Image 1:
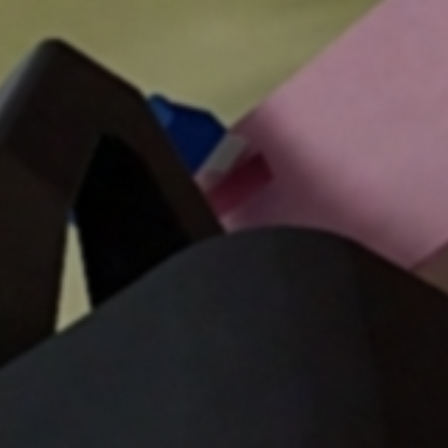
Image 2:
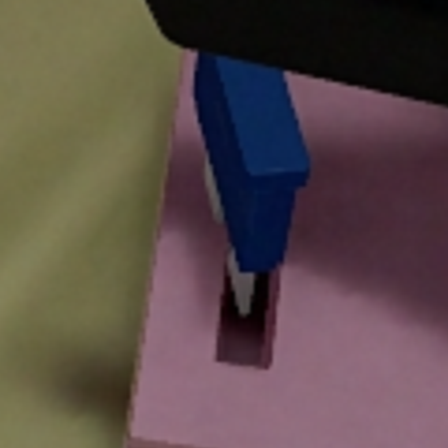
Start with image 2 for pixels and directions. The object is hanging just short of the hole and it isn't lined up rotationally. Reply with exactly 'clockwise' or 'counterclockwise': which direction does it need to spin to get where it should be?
clockwise
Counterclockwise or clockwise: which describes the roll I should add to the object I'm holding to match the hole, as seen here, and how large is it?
Clockwise, 17°.
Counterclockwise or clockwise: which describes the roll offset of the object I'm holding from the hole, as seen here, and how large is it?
Counterclockwise, 17°.
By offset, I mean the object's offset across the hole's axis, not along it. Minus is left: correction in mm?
2 mm
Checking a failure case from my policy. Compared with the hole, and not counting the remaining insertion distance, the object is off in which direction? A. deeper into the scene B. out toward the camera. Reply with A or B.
A
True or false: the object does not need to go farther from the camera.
True
